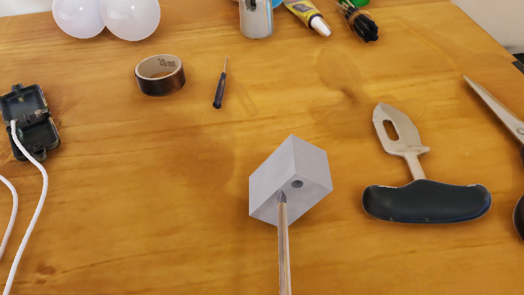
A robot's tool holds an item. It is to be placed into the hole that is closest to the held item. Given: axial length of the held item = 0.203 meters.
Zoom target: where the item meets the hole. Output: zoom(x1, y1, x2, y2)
zoom(230, 140, 330, 240)
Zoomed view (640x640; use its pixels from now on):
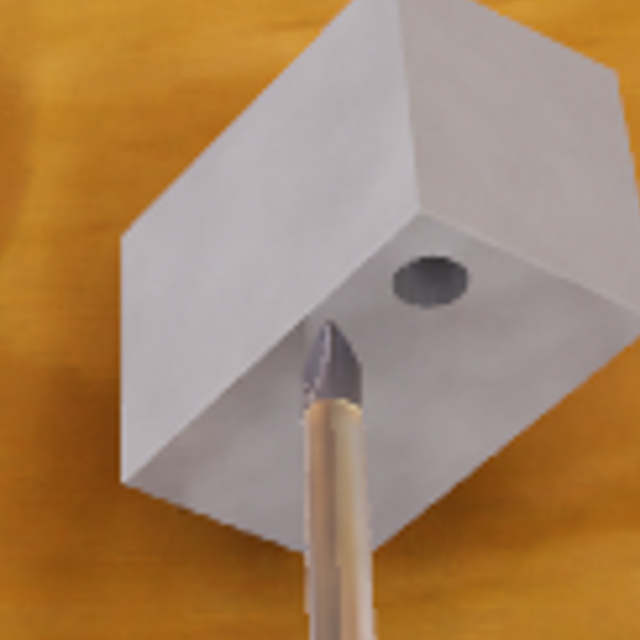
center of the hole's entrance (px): [430, 282]
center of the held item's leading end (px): [329, 322]
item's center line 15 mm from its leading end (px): [335, 468]
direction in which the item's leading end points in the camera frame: [0.00, -0.71, 0.71]
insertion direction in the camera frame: [-0.02, -0.70, 0.71]
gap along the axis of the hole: 2 mm
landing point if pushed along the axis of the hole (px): [328, 300]
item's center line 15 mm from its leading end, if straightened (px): [339, 467]
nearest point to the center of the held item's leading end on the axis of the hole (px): [432, 304]

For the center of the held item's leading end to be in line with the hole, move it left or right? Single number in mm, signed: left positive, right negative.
-9

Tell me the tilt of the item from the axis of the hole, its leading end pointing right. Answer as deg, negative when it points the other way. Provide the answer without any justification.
1

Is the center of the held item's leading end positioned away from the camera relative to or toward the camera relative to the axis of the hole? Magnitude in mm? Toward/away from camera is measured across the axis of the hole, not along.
1 mm away

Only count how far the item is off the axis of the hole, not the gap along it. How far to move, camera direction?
1 mm toward the camera.
